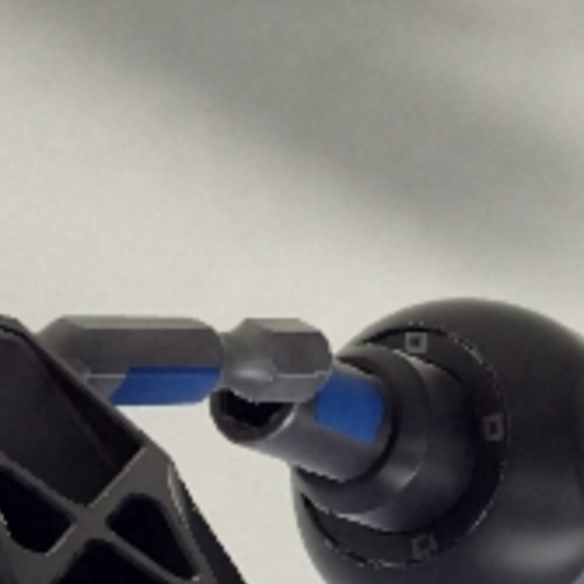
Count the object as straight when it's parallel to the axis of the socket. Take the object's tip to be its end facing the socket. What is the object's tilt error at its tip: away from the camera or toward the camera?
The tip is off by 9° toward the camera.

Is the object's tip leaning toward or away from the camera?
It's leaning toward the camera.

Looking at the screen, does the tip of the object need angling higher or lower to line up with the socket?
Lower

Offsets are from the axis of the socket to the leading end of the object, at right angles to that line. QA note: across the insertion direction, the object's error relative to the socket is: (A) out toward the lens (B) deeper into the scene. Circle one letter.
A

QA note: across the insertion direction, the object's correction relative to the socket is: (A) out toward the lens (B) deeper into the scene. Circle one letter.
B

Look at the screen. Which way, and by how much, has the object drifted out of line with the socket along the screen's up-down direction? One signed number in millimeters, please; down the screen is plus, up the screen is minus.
-4.2 mm
